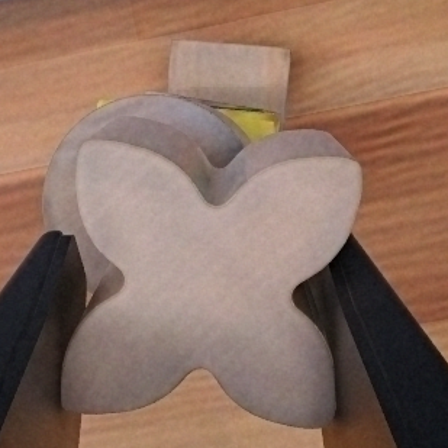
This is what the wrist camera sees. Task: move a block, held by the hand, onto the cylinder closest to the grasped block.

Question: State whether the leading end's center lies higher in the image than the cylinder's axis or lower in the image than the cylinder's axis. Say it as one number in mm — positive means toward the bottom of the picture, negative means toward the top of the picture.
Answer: 2
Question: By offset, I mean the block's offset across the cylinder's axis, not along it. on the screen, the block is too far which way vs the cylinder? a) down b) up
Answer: a
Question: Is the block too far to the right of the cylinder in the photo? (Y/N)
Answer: Y
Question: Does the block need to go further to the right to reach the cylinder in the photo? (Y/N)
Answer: N
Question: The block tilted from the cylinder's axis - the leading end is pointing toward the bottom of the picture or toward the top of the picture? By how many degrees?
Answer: up, 5°
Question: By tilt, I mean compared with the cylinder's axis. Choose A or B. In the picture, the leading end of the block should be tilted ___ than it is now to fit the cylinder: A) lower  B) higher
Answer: A
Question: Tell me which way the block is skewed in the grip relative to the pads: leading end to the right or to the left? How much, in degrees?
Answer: right, 1°
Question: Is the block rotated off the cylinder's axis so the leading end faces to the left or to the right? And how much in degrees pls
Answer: left, 3°
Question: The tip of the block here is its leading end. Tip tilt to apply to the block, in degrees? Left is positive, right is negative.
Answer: -3°
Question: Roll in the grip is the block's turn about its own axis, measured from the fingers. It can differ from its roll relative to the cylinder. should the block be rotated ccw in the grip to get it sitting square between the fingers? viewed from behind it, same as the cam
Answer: yes
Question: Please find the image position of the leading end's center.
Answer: (212, 233)
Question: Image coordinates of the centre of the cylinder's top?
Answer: (150, 205)
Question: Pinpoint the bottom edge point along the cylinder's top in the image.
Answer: (151, 315)
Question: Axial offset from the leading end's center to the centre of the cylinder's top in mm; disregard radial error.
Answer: Hard to tell from nearly end-on: about 17 to 32 mm. A look from the side would help.
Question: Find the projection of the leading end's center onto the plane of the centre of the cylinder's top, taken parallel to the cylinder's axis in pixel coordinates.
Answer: (223, 217)
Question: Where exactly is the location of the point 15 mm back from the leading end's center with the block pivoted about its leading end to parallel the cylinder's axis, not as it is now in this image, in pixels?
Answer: (201, 250)
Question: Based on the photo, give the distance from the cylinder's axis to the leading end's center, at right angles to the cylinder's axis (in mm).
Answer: 9 mm
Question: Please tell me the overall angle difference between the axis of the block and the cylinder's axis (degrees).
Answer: 6°
